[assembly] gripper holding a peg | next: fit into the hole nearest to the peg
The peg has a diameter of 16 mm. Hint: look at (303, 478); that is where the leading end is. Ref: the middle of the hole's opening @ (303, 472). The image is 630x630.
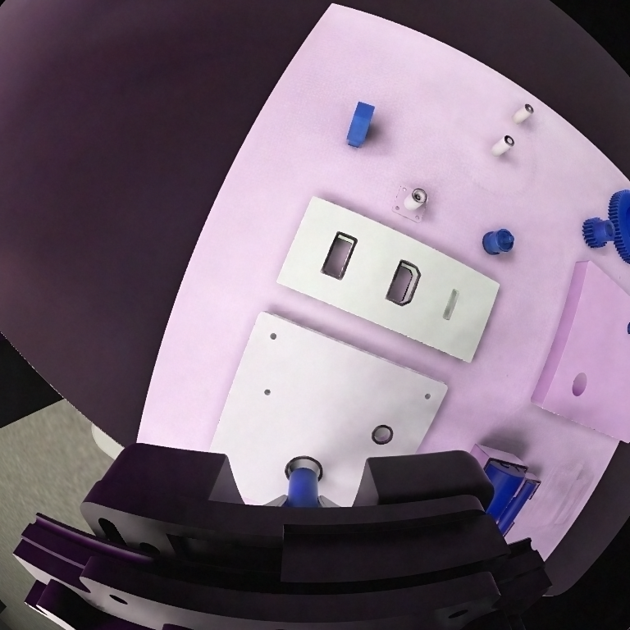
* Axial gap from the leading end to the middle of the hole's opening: 3.7 mm
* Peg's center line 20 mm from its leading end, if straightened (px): (302, 499)
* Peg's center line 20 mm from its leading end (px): (303, 499)
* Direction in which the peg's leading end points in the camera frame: [-0.02, -0.07, 1.00]
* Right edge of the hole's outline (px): (319, 472)

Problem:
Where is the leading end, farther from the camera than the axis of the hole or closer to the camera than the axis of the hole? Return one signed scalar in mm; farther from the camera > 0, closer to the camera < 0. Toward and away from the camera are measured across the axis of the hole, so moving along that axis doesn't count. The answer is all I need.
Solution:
2.1
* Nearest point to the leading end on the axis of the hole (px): (303, 475)
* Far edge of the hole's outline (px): (303, 484)
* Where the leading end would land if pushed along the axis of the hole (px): (303, 475)
